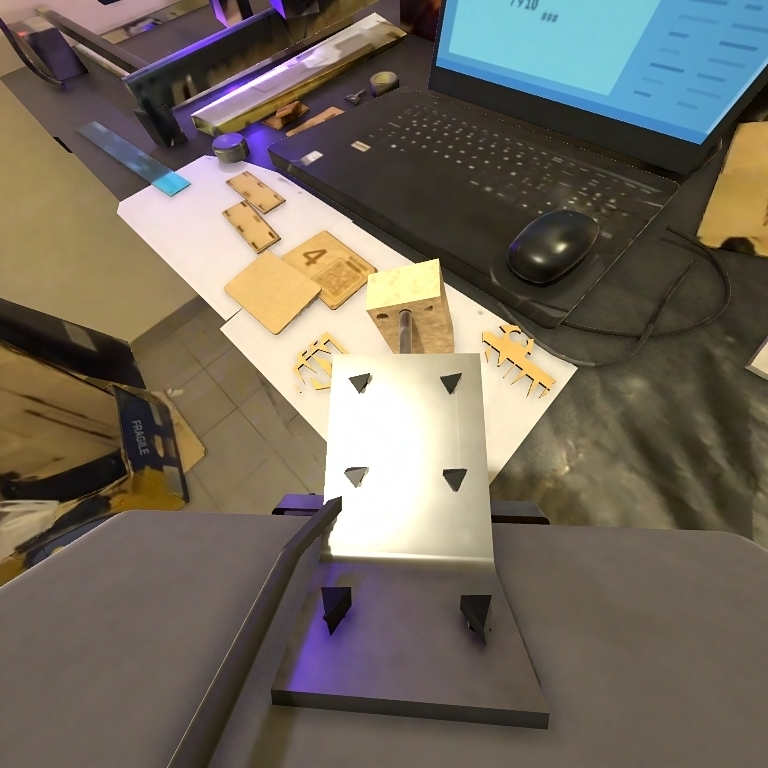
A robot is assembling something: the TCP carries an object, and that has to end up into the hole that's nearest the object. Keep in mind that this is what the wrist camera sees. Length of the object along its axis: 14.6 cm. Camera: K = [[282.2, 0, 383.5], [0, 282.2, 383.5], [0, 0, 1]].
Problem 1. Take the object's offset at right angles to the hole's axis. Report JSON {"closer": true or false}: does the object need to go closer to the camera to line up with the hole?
{"closer": false}

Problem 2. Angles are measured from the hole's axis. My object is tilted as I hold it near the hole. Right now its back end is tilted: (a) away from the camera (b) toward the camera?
b
